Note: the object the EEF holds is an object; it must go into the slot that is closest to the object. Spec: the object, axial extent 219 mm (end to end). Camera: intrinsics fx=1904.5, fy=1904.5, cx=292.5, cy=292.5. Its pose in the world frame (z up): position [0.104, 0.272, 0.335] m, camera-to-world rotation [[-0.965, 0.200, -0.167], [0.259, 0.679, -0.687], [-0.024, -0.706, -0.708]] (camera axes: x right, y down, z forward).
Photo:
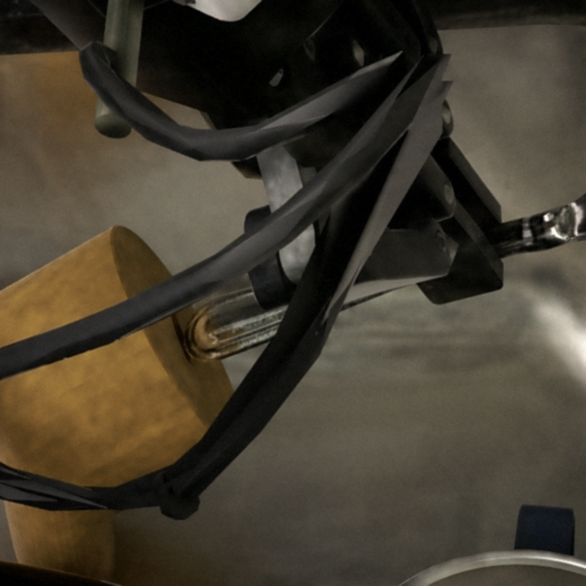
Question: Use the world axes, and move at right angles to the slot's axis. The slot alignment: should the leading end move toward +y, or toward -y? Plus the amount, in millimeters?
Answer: 3 mm -y

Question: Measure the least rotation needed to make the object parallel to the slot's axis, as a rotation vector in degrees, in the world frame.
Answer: [8, -4, 18]

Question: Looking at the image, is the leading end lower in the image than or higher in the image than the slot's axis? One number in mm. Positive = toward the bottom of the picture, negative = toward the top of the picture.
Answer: 1

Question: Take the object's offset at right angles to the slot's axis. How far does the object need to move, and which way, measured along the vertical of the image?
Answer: 1 mm toward the top

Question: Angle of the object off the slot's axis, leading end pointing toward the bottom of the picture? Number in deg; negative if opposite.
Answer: -11

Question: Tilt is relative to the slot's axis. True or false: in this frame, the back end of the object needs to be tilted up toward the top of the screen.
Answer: True

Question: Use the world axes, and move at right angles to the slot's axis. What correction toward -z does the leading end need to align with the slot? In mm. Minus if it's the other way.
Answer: 1

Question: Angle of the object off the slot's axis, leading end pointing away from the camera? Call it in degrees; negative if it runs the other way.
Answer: 17

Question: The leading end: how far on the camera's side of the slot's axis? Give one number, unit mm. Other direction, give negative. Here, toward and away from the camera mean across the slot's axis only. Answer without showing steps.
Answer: 3

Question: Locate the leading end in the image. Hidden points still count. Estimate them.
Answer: (185, 337)

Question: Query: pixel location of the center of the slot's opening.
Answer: (180, 334)

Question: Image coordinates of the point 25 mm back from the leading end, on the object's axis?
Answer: (259, 314)

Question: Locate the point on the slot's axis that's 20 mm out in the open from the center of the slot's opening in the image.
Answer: (238, 302)

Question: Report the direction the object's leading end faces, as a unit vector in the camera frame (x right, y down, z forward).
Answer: [-0.87, 0.27, 0.42]

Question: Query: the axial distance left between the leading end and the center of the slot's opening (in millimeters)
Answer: 2

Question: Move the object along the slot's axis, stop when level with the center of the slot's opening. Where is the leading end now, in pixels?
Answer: (180, 340)

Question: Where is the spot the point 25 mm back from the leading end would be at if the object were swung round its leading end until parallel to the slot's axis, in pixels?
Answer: (259, 295)

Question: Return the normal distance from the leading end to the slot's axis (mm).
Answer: 3
